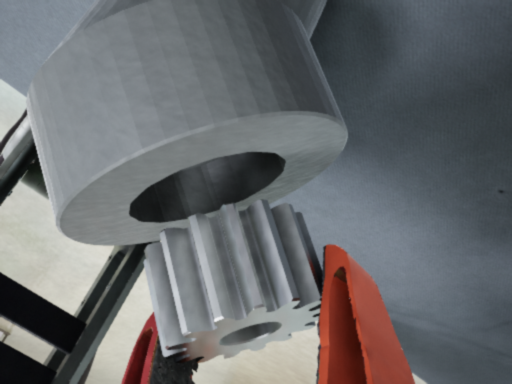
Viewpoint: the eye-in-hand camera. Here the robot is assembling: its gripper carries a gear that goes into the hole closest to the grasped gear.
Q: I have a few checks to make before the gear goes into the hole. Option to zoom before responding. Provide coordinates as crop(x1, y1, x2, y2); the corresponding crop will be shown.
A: crop(30, 50, 340, 360)
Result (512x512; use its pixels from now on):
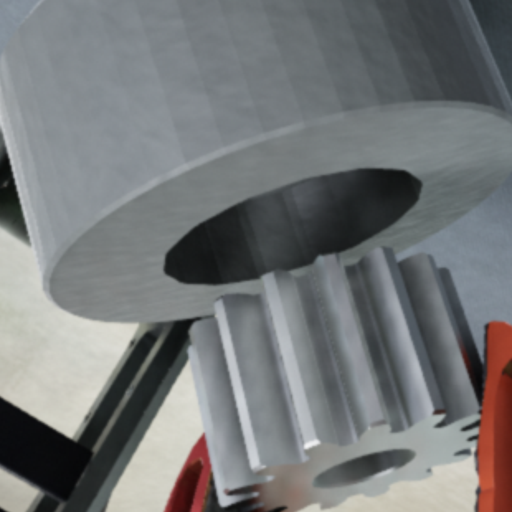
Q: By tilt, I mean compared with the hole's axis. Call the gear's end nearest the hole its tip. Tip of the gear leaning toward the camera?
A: No
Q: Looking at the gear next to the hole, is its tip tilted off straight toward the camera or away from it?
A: Its tip is tilted off away from the camera.
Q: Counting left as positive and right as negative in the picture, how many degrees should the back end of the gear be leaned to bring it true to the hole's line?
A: -3°
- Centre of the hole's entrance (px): [295, 231]
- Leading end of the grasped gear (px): [320, 313]
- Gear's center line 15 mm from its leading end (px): [345, 403]
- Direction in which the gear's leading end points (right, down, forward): [-0.27, -0.86, 0.44]
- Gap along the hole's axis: 14 mm
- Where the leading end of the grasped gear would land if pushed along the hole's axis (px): [293, 232]
